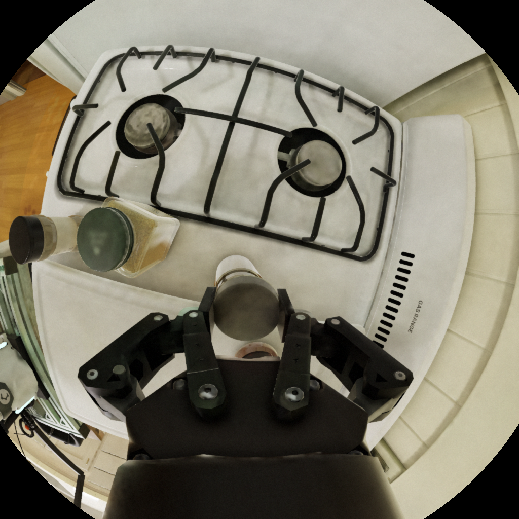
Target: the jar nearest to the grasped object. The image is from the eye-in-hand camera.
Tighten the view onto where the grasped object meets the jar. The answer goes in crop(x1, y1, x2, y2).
crop(200, 260, 300, 360)
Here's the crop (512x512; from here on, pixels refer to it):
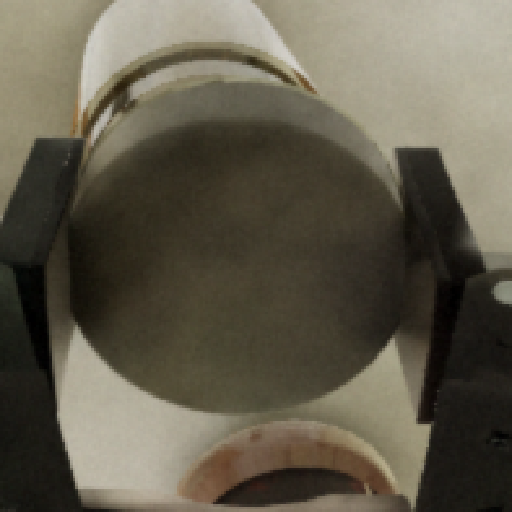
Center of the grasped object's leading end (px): [237, 229]
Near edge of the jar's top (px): [180, 77]
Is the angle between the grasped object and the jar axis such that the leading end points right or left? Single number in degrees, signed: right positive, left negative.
8
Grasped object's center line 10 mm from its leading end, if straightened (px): [245, 257]
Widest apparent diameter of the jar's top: 274 px
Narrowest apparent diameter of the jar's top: 253 px
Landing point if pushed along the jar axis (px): [231, 208]
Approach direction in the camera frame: [-0.16, -0.16, 0.97]
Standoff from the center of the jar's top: 8.4 mm
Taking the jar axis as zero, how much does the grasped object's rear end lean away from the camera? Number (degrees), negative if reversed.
6
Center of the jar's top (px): [214, 207]
